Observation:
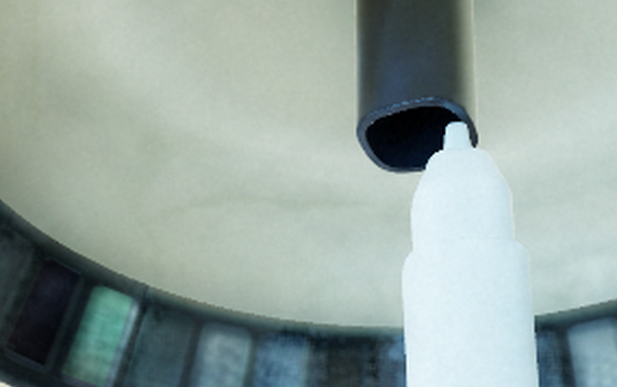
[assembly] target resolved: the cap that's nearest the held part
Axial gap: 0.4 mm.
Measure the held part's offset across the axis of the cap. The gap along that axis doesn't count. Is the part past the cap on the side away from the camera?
No
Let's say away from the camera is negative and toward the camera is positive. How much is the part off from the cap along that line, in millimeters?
+2.9 mm
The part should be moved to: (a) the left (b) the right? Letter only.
a
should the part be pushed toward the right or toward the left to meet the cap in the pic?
toward the left
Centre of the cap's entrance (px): (417, 138)
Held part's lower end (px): (455, 125)
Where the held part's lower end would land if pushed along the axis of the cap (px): (455, 123)
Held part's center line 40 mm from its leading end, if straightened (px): (466, 365)
